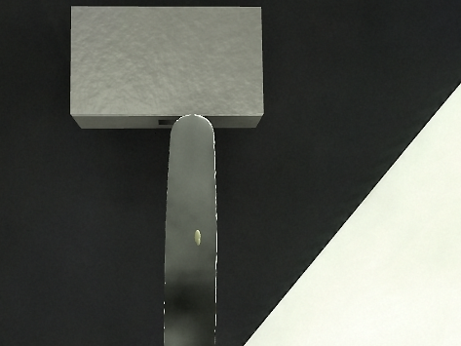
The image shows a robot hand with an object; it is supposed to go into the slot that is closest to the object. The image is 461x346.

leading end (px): [192, 116]
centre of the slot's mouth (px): [182, 122]
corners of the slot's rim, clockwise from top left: [157, 119], [208, 119], [207, 124], [158, 124]
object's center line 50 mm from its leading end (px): [191, 291]
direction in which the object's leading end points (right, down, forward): [0.01, -1.00, -0.04]
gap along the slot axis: 1 mm
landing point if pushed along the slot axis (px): [192, 112]

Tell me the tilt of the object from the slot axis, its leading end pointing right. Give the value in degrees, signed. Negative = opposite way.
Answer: 1

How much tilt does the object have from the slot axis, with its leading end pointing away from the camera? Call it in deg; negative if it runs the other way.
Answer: -6

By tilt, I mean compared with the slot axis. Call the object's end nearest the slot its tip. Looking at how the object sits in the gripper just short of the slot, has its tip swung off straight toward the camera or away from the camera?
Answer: Its tip has swung 6° toward the camera.

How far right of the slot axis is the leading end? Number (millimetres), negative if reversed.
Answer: 3

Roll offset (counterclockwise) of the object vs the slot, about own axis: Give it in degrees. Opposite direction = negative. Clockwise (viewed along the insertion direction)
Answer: 6

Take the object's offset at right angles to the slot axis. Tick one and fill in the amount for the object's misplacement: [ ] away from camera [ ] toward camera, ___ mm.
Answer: Toward camera, 8 mm
